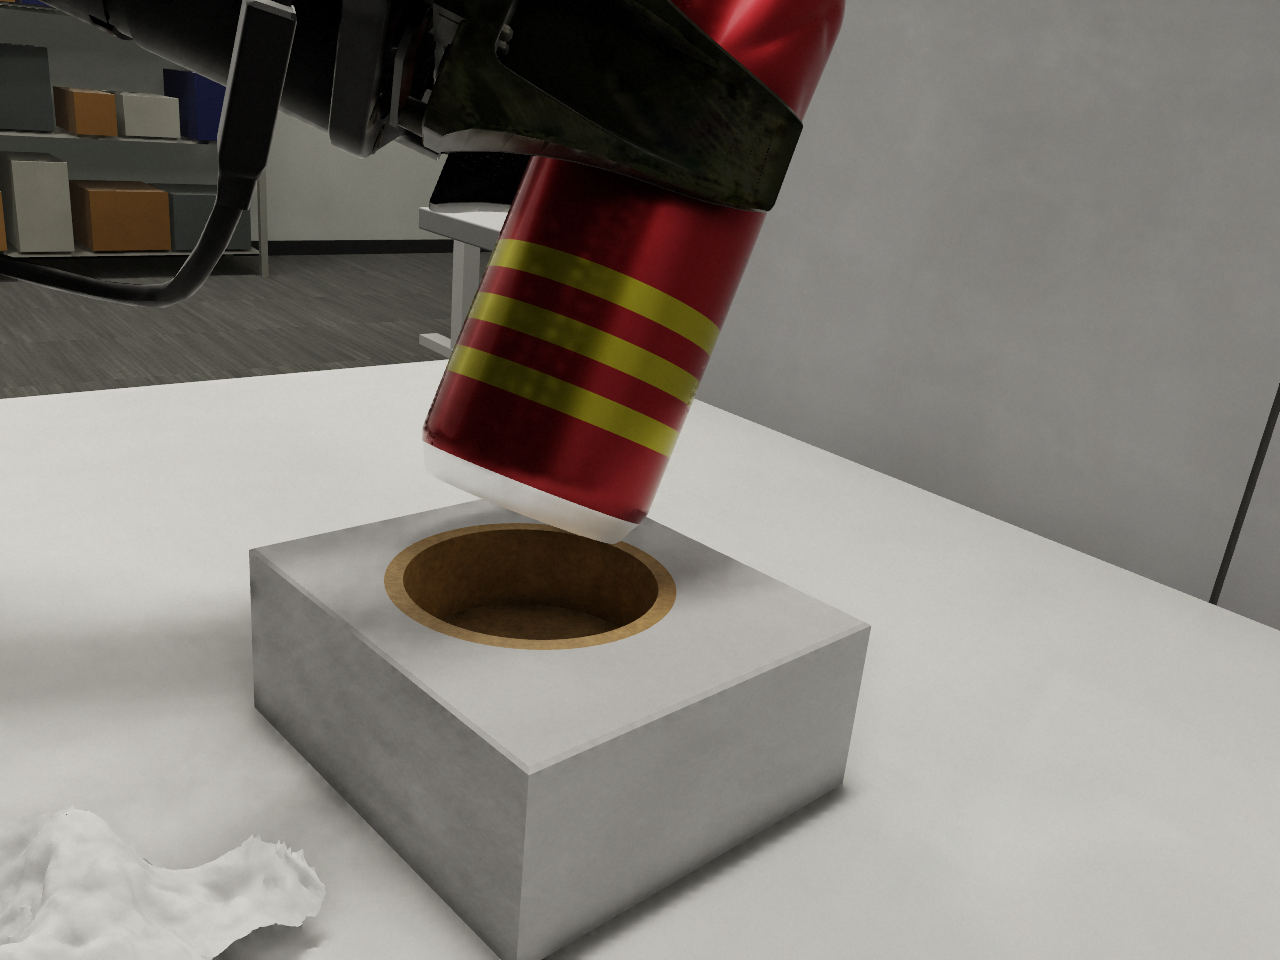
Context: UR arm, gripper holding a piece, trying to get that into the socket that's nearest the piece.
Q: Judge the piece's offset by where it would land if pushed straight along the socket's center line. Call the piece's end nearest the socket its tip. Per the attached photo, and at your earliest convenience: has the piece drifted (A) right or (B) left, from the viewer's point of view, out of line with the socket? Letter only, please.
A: B

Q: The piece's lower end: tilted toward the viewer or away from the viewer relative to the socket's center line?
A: toward

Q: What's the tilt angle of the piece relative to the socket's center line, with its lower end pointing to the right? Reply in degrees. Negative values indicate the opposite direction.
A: -18

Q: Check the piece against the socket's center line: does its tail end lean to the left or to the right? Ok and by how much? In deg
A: 18° right

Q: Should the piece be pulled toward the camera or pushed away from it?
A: pulled

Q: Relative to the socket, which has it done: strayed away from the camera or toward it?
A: away

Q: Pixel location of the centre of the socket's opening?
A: (532, 578)

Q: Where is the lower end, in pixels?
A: (521, 507)

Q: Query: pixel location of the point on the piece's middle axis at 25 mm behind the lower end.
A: (560, 410)

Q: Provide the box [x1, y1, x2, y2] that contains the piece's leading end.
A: [422, 469, 618, 547]

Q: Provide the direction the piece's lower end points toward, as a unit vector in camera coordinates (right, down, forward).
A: [-0.37, 0.93, -0.01]

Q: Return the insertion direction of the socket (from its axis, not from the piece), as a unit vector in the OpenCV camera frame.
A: [-0.09, 0.94, 0.34]

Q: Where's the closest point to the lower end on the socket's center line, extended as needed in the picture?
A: (535, 529)

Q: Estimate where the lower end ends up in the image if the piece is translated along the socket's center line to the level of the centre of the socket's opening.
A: (518, 555)
